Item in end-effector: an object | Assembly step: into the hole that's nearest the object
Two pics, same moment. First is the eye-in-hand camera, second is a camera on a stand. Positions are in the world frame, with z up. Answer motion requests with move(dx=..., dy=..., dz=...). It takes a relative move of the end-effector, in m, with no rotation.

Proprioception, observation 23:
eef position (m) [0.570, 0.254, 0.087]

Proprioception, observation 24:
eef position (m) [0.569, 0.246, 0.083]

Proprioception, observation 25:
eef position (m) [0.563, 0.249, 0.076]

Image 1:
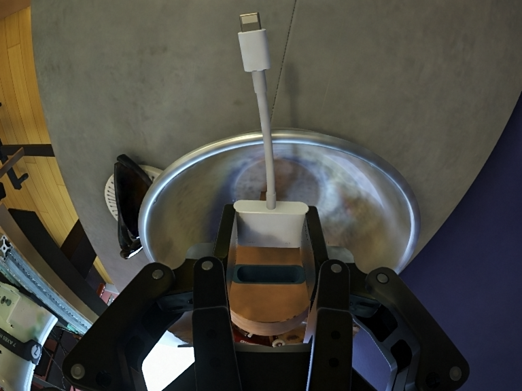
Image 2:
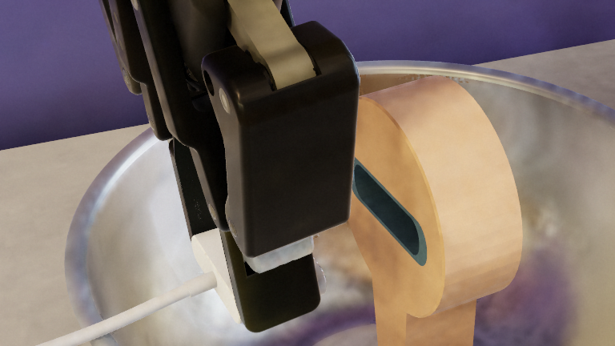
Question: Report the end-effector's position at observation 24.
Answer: [0.569, 0.246, 0.083]
